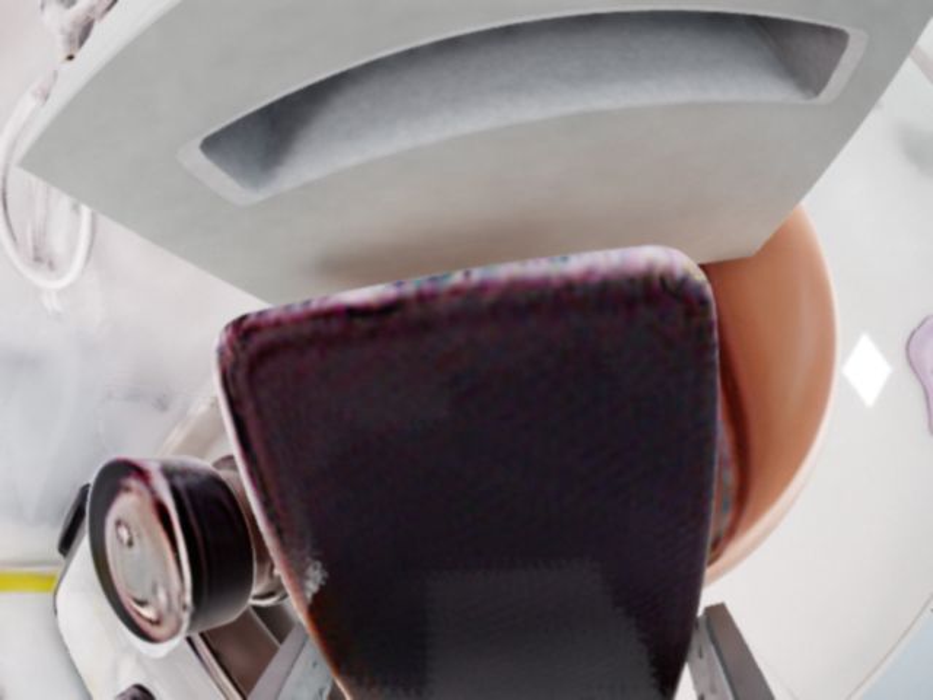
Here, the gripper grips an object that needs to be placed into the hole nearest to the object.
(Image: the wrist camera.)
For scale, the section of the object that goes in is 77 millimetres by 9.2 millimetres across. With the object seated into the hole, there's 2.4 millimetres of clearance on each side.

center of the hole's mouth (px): (546,71)
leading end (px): (428,275)
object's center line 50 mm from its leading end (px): (483,575)
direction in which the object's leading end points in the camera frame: [-0.16, -0.98, -0.15]
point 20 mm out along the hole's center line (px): (599,222)
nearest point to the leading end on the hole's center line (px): (577,152)
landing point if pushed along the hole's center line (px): (421,202)
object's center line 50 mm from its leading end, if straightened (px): (474,645)

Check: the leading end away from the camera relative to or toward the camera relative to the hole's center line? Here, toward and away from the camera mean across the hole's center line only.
away

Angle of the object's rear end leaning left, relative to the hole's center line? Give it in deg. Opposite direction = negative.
0

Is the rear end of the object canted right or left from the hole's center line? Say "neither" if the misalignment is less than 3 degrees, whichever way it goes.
neither

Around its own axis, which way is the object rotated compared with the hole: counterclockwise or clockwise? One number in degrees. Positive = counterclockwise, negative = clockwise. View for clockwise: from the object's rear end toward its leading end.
-3

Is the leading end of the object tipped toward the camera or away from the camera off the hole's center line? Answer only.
toward

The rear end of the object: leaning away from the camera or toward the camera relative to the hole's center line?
away
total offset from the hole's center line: 28.1 mm
